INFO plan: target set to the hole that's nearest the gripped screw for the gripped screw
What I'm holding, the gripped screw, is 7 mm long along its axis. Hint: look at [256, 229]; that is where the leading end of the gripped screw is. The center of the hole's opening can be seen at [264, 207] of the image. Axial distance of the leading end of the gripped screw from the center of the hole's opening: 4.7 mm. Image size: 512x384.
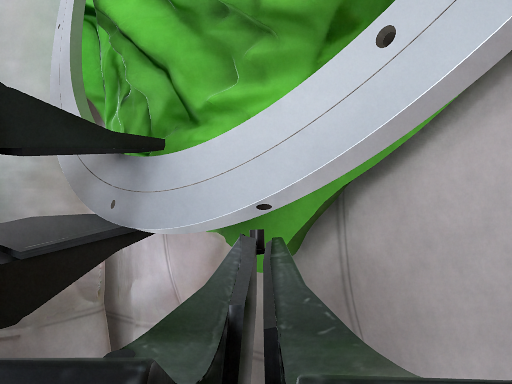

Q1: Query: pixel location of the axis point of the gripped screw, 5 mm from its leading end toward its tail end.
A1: [257, 247]
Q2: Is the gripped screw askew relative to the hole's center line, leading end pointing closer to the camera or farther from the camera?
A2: Closer
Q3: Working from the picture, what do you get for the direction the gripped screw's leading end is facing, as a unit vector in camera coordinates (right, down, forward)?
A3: [-0.03, -1.00, 0.06]
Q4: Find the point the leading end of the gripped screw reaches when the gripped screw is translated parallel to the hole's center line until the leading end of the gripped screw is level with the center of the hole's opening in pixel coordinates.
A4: [256, 214]
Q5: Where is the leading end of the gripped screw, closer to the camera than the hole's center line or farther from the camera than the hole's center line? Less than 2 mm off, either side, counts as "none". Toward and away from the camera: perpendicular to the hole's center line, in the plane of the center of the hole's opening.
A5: Farther
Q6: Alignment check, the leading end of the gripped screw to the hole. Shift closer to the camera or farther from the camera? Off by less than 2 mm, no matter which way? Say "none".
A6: Closer
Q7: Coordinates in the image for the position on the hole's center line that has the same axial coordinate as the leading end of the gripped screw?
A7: [264, 222]
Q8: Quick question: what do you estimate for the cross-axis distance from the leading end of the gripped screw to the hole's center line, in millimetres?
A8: 5.7 mm
